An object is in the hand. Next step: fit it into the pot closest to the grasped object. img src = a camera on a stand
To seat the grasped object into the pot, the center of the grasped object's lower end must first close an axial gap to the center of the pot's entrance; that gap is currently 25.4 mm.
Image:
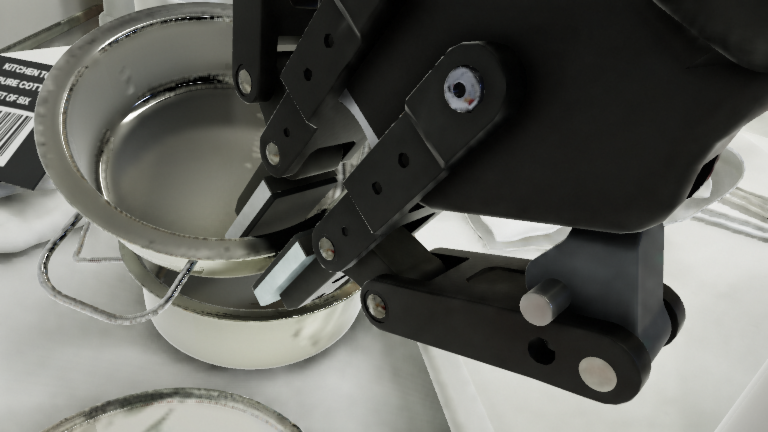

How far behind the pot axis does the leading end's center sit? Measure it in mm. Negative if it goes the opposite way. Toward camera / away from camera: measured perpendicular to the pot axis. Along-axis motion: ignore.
-1.0
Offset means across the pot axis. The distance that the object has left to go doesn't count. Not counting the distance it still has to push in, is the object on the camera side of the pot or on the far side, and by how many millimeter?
On the camera side, 1.0 mm.
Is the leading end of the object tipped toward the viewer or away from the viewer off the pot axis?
Away
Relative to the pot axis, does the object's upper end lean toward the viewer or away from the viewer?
Toward
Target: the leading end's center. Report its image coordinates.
[228, 169]
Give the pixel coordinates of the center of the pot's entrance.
[261, 223]
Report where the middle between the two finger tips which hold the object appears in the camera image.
[268, 262]
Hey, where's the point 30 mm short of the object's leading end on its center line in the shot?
[227, 113]
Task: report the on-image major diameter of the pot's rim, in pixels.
240 px
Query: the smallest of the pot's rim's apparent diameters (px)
144 px
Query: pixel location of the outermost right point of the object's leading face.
[343, 173]
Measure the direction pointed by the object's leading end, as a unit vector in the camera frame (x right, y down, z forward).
[-0.25, 0.50, 0.83]
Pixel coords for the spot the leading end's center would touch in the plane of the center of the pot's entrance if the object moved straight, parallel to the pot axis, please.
[230, 225]
